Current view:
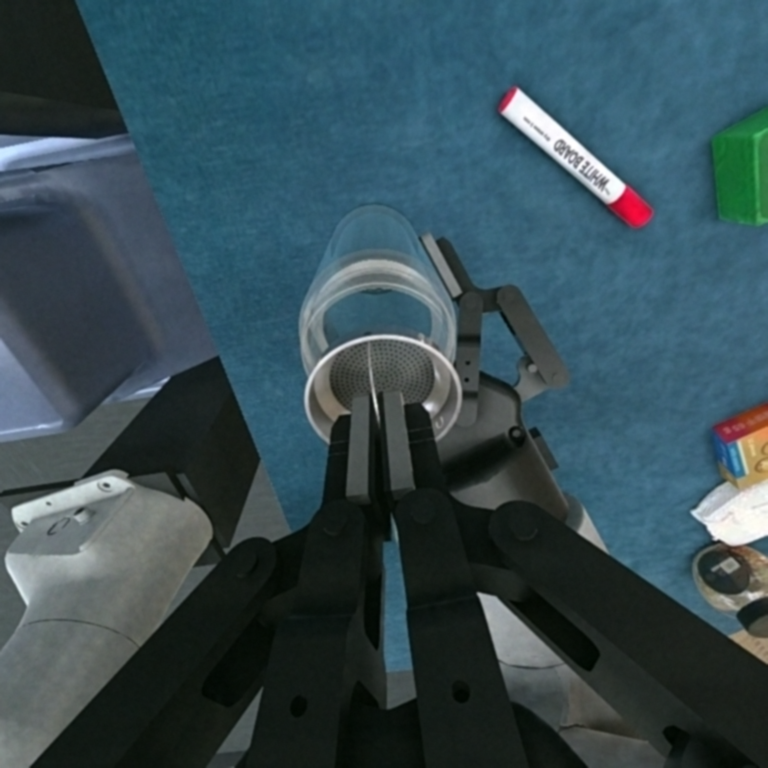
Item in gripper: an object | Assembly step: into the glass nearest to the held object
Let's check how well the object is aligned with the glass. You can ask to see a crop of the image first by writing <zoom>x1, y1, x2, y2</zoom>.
<zoom>270, 220, 510, 460</zoom>
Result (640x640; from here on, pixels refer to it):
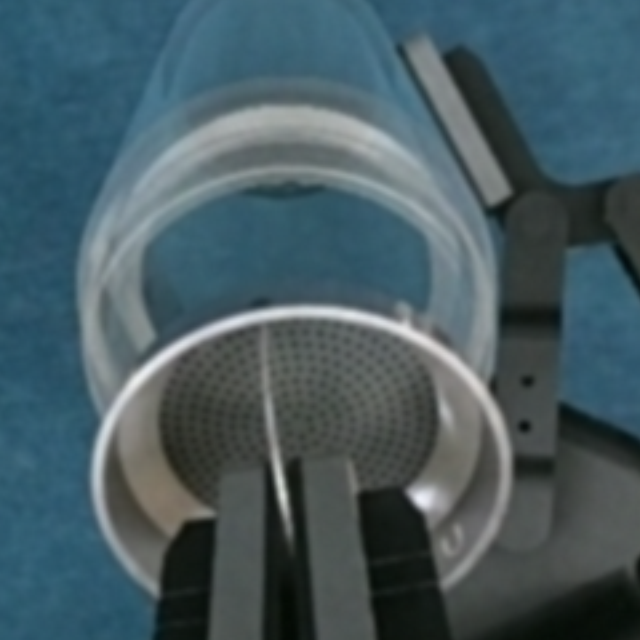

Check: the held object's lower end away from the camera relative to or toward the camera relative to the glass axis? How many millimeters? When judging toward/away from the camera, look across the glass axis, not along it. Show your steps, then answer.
Leading end at (299, 425), glass at (290, 365)
Gap along the axis ≈ 18.7 mm
Pushed straight in, it lands at (295, 361)
Its miss has a component of 3.6 px toward the camera
Scale that way ≈ 5.96 px/mm
Offset = 3.6 / 5.96 = 0.6 mm
Answer: Toward, 0.6 mm

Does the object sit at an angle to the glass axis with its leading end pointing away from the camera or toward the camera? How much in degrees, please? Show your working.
If it were straight, the object would be seen about 31° from end-on
It's seen about 35° from end-on
Its tail end leans 35 - 31 = 4° away from the camera, so its leading end points toward the camera
Answer: Toward, 4 degrees
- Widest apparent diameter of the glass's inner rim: 372 px
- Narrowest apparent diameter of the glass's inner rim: 327 px
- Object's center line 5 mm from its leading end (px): (300, 447)
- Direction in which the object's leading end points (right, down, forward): [-0.04, -0.58, 0.82]
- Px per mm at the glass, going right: 6.7
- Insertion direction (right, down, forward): [-0.03, -0.52, 0.85]
